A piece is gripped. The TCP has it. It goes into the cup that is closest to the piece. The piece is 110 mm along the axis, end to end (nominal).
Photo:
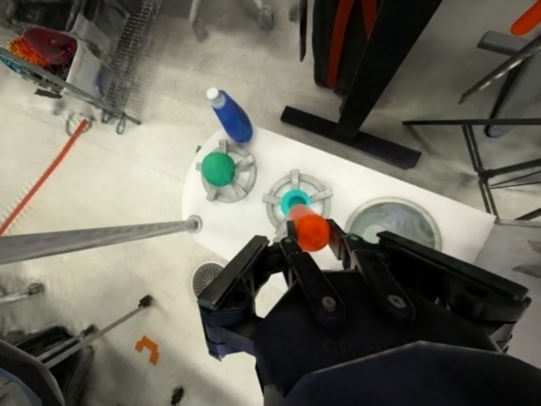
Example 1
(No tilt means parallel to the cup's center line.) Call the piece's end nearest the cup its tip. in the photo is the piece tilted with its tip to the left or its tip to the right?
left

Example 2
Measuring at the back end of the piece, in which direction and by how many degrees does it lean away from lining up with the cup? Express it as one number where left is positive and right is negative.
-7°

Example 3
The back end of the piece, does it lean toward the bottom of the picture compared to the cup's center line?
Yes

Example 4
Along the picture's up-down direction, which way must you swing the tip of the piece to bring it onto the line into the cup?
Downward

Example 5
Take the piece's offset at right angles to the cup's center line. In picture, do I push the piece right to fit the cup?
No

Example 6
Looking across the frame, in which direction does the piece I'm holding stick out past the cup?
To the right.

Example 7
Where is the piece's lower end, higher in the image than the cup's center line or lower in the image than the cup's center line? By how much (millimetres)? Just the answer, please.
17.7 mm lower

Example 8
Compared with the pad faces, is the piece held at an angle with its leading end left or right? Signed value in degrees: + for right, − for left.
2

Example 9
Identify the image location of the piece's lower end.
(300, 216)

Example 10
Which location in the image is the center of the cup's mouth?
(295, 204)

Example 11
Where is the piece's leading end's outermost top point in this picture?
(300, 203)

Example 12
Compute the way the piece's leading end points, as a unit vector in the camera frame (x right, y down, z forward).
[0.07, -0.17, 0.98]

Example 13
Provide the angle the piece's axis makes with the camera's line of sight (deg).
15

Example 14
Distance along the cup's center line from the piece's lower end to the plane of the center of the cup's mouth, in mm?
Can't tell exactly from nearly end-on: probably 27 to 55 mm. A look from the side would help.

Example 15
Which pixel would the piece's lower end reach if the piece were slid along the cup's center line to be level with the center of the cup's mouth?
(300, 215)
